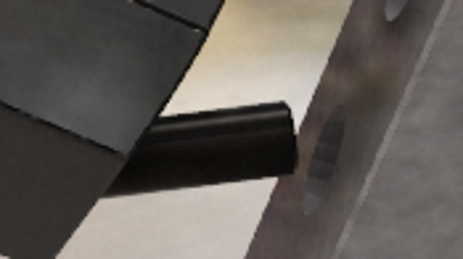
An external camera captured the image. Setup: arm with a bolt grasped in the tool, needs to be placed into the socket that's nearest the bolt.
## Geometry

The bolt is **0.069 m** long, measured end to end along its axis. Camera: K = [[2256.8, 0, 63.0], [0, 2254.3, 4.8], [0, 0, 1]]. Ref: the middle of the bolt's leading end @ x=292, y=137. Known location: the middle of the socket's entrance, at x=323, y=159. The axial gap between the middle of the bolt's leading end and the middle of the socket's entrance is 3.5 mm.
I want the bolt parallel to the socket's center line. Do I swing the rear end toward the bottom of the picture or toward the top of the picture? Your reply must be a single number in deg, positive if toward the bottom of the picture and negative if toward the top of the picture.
-25
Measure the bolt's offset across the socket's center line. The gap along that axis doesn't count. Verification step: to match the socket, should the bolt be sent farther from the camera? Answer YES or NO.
NO
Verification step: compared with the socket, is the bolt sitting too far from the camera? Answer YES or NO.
YES
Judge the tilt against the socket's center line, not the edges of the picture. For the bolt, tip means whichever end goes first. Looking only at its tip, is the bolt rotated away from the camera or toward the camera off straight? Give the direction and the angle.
Toward the camera, 4°
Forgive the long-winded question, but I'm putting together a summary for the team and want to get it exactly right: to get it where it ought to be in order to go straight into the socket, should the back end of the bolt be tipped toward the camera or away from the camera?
Toward
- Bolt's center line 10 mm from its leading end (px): x=205, y=148
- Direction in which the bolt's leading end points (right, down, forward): [0.99, -0.12, 0.03]
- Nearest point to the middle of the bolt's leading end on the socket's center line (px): x=294, y=149
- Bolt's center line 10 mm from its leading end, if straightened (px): x=209, y=110
